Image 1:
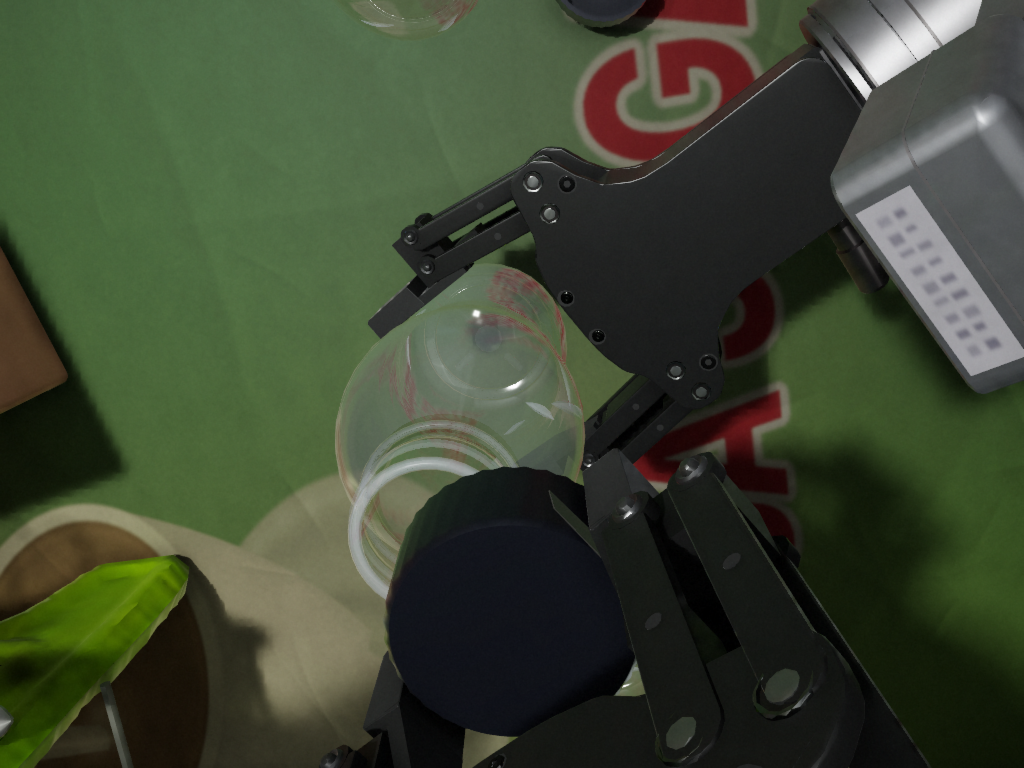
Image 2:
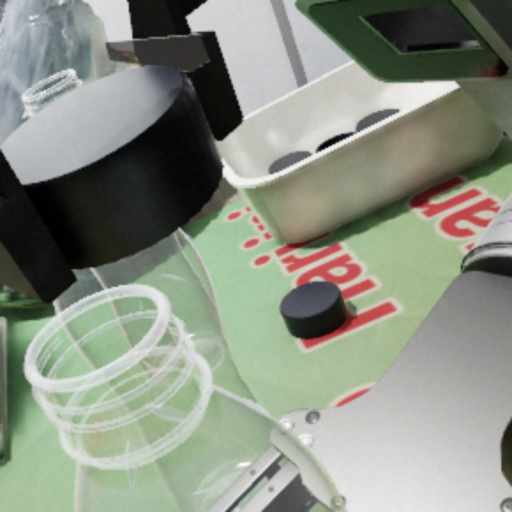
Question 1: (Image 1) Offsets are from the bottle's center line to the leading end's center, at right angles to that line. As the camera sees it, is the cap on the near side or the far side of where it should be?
the near side
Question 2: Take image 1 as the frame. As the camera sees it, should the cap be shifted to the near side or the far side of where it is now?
the far side
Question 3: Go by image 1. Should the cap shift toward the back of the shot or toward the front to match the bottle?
Toward the back
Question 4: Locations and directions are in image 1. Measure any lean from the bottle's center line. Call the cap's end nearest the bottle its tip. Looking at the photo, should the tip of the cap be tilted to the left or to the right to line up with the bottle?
To the right.
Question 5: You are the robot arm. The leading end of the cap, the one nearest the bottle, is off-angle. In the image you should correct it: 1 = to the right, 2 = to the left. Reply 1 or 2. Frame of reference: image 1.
1
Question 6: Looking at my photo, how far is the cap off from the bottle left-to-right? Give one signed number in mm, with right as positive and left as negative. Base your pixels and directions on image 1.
+16.2 mm
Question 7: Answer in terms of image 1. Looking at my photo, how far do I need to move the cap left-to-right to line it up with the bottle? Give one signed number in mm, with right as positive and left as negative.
-16.2 mm
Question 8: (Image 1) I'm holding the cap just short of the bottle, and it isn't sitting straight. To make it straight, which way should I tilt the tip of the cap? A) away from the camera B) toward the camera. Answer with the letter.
A
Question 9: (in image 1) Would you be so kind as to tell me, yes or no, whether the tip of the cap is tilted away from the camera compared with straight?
No
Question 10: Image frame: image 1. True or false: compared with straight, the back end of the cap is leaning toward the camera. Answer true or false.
false
